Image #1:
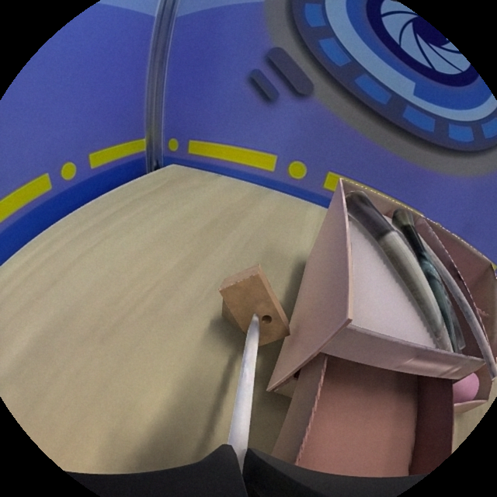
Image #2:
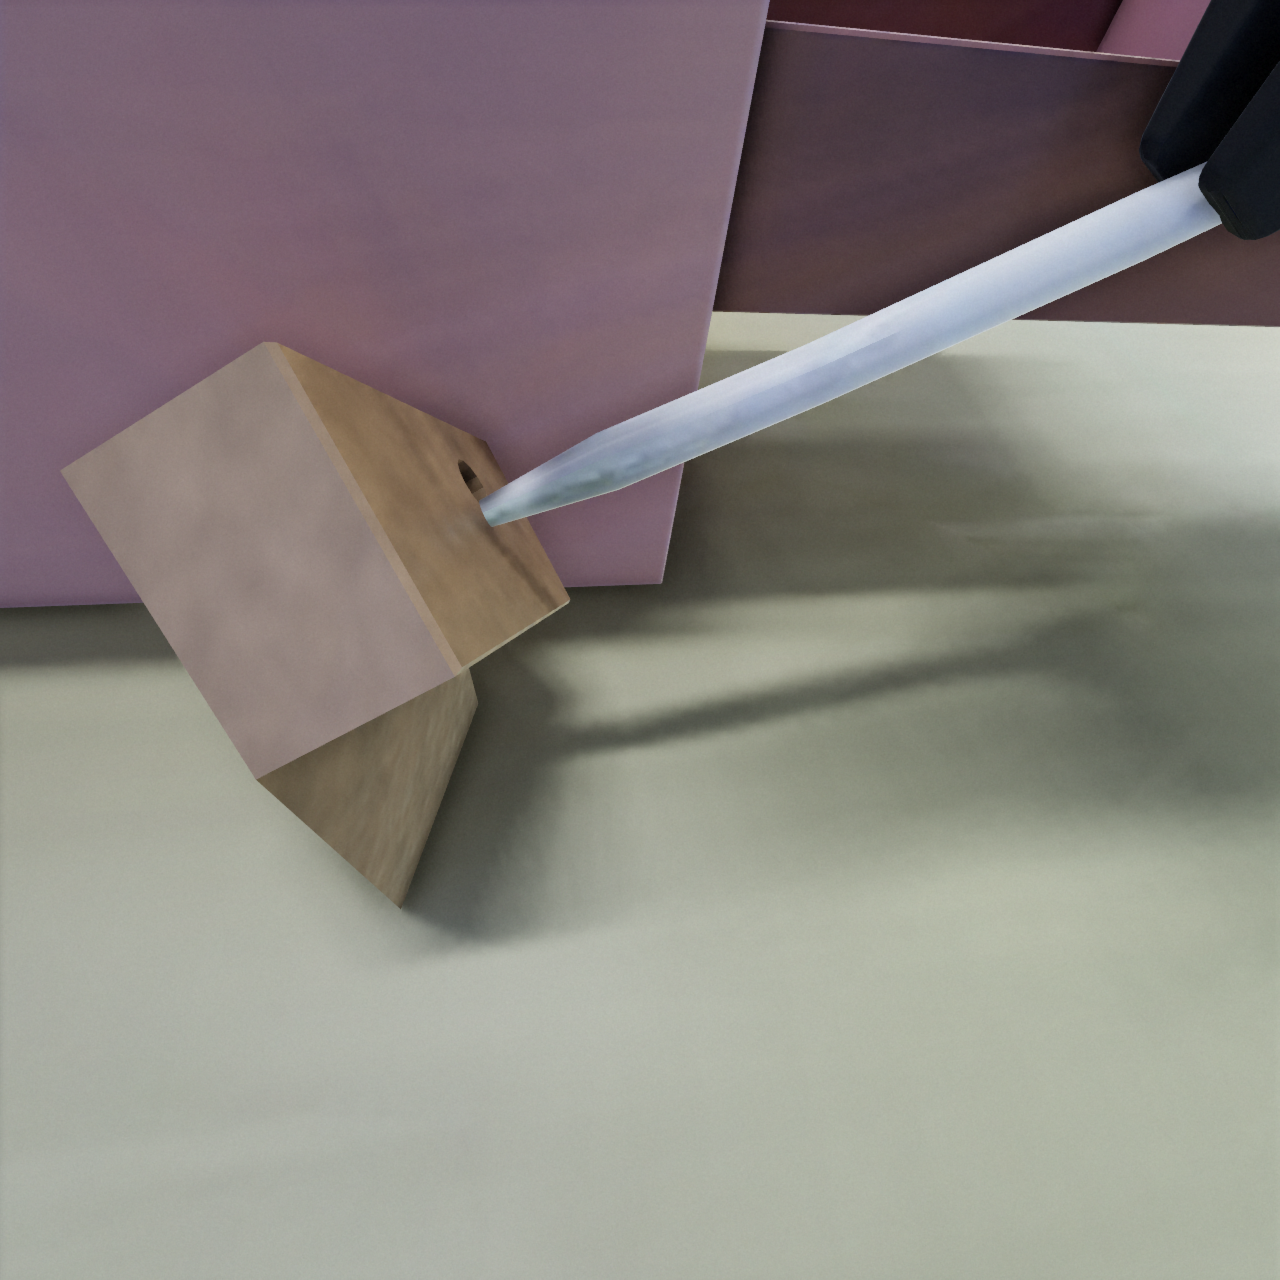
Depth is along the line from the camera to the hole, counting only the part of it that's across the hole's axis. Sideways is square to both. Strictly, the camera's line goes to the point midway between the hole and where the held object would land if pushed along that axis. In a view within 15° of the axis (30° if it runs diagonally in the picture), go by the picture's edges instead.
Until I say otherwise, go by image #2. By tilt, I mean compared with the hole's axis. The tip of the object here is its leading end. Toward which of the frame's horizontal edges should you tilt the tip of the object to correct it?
Toward the bottom edge
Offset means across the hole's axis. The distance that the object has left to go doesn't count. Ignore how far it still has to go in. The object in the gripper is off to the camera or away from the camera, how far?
To the camera, 6.9 mm.
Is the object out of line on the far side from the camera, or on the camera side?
On the camera side, 6.9 mm.
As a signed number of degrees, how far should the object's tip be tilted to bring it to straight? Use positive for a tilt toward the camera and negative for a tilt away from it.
-5°
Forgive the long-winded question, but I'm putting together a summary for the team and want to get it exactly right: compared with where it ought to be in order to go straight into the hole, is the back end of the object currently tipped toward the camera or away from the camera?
Away
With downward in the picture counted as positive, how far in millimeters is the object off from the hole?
+3.4 mm
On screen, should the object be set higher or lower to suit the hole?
higher
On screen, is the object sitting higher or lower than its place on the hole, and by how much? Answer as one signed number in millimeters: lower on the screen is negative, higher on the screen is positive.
-3.4 mm
